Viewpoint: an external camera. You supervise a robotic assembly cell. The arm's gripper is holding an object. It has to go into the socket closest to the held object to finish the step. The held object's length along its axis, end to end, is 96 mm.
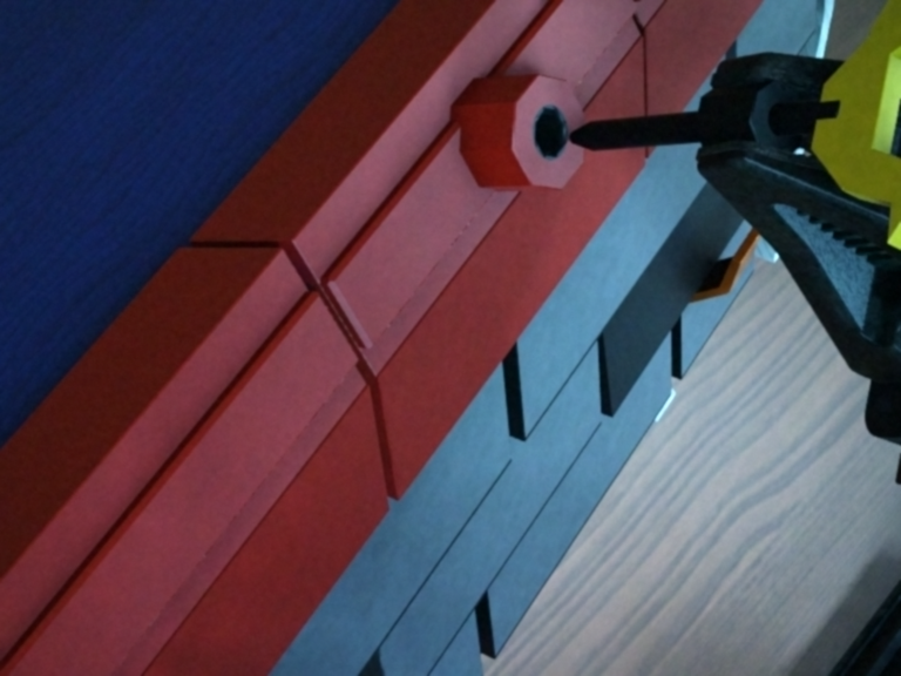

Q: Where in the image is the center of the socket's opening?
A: (550, 132)

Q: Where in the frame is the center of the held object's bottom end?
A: (573, 137)

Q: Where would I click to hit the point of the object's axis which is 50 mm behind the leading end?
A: (762, 121)

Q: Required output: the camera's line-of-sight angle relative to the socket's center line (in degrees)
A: 50.6 degrees

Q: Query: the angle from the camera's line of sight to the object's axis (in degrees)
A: 43.4 degrees

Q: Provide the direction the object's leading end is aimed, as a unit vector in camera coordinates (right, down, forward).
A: [-0.64, -0.01, 0.77]

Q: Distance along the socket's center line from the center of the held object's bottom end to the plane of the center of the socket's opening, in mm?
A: 2 mm

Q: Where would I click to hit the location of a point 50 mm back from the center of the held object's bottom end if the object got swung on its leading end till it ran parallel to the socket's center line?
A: (785, 128)

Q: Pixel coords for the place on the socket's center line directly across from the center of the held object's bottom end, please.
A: (559, 132)

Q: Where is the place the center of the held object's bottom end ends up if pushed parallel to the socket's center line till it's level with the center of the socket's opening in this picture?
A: (564, 138)

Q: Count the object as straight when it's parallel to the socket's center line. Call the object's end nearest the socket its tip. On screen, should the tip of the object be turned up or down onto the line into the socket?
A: up

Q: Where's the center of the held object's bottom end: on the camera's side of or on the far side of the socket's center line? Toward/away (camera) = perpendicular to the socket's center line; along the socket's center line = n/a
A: Far side

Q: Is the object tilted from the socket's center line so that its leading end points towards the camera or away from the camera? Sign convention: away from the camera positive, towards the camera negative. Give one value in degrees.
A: 7.8

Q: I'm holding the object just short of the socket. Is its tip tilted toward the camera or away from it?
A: Away from the camera.
